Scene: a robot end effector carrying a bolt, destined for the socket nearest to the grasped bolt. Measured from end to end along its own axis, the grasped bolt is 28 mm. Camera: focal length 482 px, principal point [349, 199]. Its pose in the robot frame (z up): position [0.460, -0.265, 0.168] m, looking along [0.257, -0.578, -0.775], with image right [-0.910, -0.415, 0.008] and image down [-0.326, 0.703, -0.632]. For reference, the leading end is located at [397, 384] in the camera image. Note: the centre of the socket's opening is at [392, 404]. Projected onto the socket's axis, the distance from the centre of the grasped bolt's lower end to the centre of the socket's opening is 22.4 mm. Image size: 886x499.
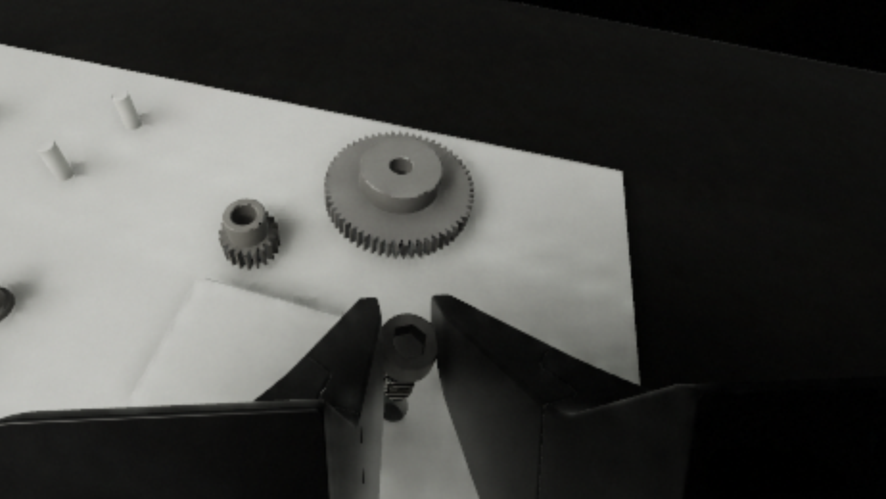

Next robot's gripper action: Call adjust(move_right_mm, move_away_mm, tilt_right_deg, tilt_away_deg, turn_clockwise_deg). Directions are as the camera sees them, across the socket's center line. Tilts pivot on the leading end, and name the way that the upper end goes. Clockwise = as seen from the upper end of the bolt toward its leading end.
adjust(0.2, 1.5, 0, 0, 0)
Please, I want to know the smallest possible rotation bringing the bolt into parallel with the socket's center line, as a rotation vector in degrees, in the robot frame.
[0, 1, 0]
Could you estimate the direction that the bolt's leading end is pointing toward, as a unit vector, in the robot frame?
[0.01, 0.00, -1.00]
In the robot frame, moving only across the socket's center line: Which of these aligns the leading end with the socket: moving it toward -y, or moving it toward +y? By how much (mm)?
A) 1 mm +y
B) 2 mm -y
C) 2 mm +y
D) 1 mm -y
B
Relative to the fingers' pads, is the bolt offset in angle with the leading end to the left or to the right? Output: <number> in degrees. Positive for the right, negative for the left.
-3
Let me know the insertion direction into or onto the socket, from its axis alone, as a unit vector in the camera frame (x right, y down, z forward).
[-0.01, 0.63, 0.77]
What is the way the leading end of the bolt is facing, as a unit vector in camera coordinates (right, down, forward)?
[-0.01, 0.63, 0.78]
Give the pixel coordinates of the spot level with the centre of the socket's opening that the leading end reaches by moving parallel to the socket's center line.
[390, 409]
